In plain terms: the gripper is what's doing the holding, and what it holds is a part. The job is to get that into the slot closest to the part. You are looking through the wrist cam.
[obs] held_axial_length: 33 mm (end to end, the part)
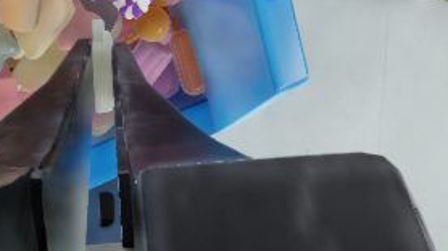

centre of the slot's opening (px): (106, 208)
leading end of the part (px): (105, 105)
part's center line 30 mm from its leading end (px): (101, 28)
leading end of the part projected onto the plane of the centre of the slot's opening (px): (110, 205)

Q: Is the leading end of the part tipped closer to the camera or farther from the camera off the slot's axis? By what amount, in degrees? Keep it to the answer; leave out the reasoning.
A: closer, 8 degrees

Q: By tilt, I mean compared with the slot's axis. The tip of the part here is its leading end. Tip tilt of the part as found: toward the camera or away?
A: As found, the tip is tilted 8° toward the camera.

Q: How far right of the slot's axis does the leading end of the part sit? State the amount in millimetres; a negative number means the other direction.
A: +1.6

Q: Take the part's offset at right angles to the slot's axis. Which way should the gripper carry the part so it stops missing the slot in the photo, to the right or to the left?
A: It should carry it to the left.
